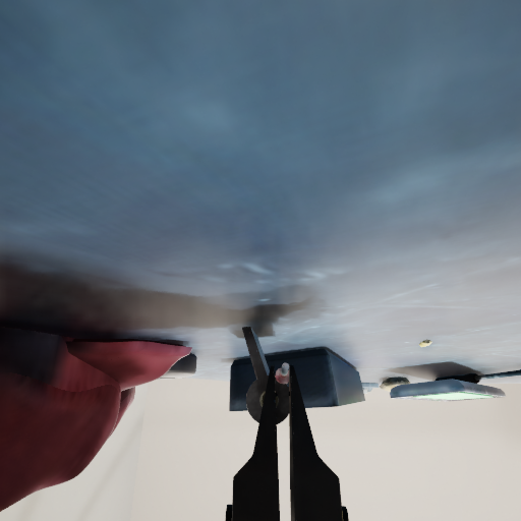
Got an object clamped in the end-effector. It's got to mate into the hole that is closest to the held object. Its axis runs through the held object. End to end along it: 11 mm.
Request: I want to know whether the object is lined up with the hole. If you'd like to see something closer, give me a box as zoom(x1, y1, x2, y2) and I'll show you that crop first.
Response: zoom(220, 330, 330, 440)
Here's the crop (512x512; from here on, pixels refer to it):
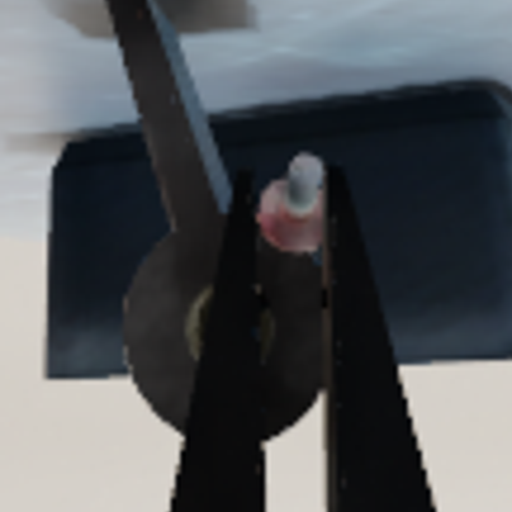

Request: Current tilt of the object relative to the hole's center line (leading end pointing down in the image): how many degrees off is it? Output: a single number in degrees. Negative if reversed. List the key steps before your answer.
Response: Leading end at (293, 222)
10 mm back along its center line: (305, 173)
If it were straight, that would be at (288, 215)
The difference has a component of 42.5 px up in the image
At about 14.13 px/mm, that's 42.5 / 14.13 = 3.0 mm
Its tail end leans asin(3.0 / 10) = 17° that way, so its leading end points down in the image
Answer: 17

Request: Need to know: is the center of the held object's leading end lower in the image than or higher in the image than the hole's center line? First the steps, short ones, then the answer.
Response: Leading end at (293, 222), hole at (229, 327)
Gap along the axis ≈ 3.1 mm
Pushed straight in, it lands at (294, 223)
Its miss has a component of 103.7 px up in the image
Scale that way ≈ 13.23 px/mm
Offset = 103.7 / 13.23 = 7.8 mm
Answer: higher

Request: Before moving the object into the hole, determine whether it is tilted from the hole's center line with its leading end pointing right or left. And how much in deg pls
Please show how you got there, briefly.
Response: Leading end at (293, 222)
10 mm back along its center line: (305, 173)
If it were straight, that would be at (288, 215)
The difference has a component of 17.9 px right
At about 13.43 px/mm, that's 17.9 / 13.43 = 1.3 mm
Its tail end leans asin(1.3 / 10) = 7° that way, so its leading end points left
Answer: left, 7°

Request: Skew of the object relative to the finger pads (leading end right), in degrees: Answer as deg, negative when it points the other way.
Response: -3

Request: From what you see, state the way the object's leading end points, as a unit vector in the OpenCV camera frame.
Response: [-0.04, 0.64, 0.77]

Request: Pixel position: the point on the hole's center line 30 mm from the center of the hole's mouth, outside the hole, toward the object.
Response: (193, 334)

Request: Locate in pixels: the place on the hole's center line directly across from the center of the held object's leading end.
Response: (226, 328)
